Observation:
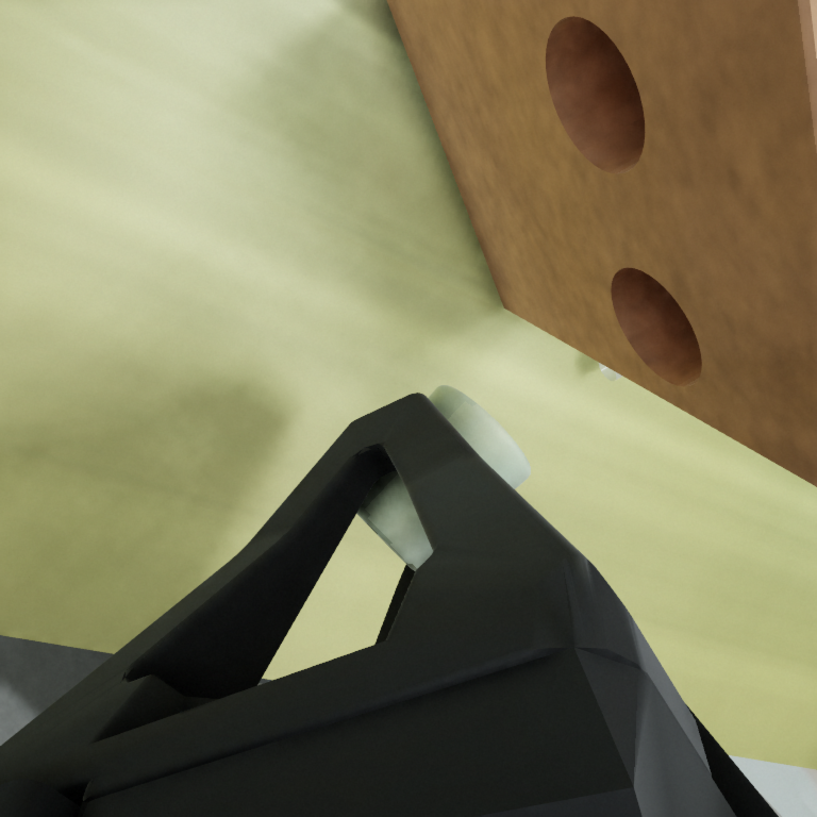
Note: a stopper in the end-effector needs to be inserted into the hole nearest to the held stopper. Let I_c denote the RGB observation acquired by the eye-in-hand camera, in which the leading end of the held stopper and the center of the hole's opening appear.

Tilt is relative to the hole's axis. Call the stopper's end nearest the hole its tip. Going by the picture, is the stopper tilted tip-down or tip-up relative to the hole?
tip-up
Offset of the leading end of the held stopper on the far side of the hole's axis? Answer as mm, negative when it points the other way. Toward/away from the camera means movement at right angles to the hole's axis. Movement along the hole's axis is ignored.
0.5
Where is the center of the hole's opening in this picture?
(653, 328)
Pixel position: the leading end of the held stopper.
(485, 428)
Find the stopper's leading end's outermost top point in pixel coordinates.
(441, 383)
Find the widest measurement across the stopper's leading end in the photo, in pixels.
128
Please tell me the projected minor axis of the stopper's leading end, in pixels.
27
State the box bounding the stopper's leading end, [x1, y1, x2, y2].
[440, 382, 533, 473]
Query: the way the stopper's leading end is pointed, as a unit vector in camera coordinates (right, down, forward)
[0.71, -0.69, 0.16]
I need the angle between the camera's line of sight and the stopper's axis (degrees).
78
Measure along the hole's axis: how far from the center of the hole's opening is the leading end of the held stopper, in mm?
35.0 mm
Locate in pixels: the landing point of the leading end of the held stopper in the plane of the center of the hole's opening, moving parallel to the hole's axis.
(652, 327)
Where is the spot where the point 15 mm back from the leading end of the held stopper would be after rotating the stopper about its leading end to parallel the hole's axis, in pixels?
(411, 473)
